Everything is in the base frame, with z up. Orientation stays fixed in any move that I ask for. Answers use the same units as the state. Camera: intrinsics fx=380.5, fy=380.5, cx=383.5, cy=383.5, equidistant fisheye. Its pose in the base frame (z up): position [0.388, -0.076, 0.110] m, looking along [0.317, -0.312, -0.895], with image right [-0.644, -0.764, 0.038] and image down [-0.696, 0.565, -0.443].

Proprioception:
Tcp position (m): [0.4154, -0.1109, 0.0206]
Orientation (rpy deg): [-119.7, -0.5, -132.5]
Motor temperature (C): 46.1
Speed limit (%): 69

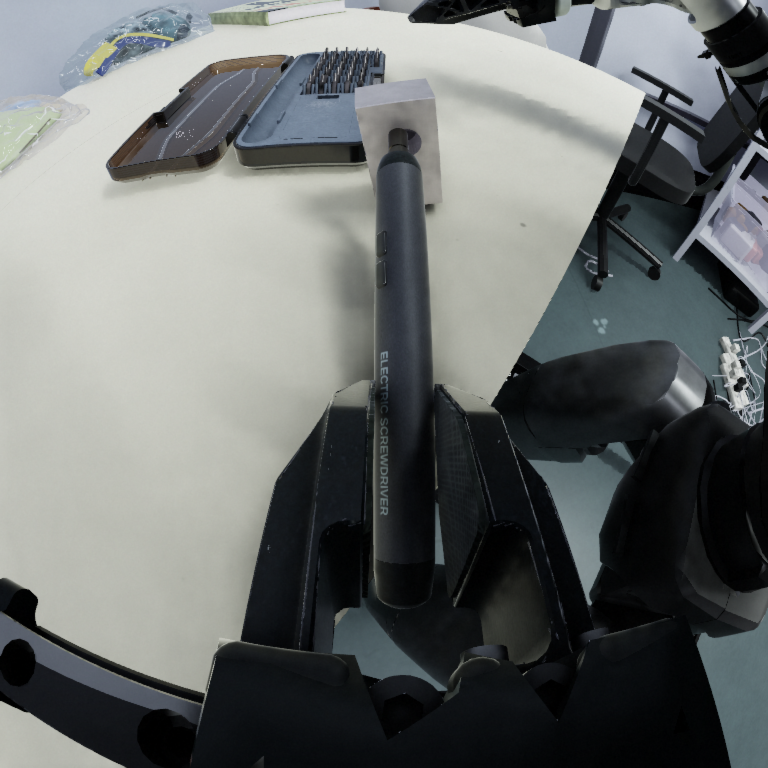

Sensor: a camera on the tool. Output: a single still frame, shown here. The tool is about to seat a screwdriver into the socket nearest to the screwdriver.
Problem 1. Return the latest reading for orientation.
[-119.7, -0.5, -132.5]

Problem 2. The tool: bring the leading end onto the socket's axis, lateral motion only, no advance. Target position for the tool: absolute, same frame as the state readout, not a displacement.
[0.4135, -0.1134, 0.0155]
